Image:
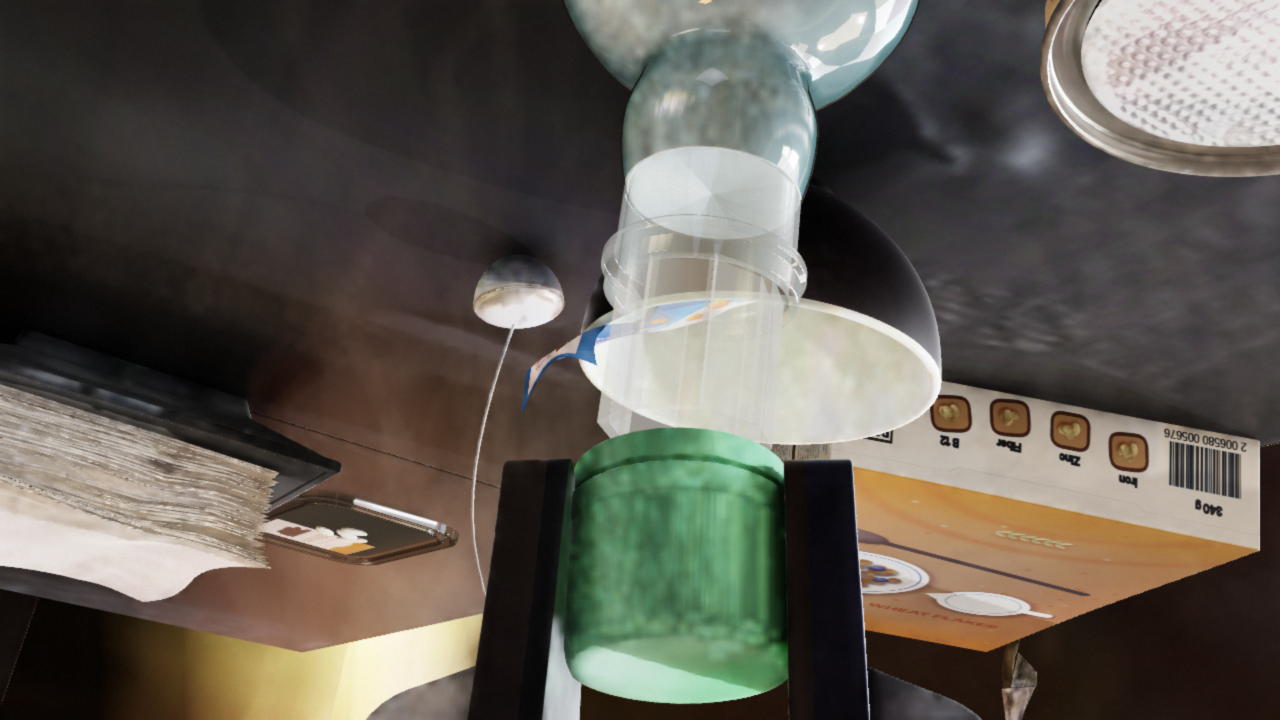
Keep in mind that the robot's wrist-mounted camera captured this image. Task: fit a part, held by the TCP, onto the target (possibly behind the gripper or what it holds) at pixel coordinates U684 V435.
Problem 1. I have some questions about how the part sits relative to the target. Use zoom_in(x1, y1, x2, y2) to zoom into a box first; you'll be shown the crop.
zoom_in(400, 220, 900, 720)
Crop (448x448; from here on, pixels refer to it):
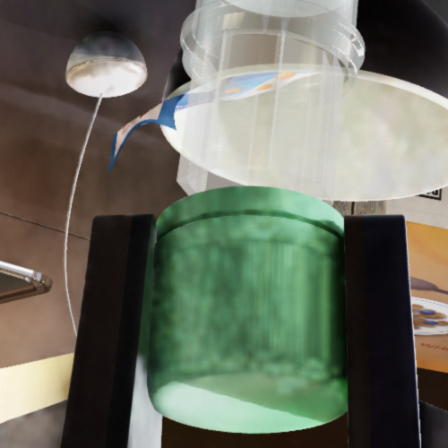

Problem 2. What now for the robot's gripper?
Swing the part's rear end 5° to the left and 9° further from the camera, pivoting on its leading end. Then push it straight on.
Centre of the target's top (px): [255, 193]
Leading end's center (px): [251, 232]
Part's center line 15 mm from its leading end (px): [250, 343]
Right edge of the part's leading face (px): [347, 235]
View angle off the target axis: 70°
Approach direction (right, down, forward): [0.12, -0.91, 0.39]
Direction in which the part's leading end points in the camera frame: [0.03, -0.84, 0.54]
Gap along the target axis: 5 mm
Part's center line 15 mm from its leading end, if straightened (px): [237, 348]
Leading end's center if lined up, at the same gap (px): [250, 231]
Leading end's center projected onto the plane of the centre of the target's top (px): [255, 194]
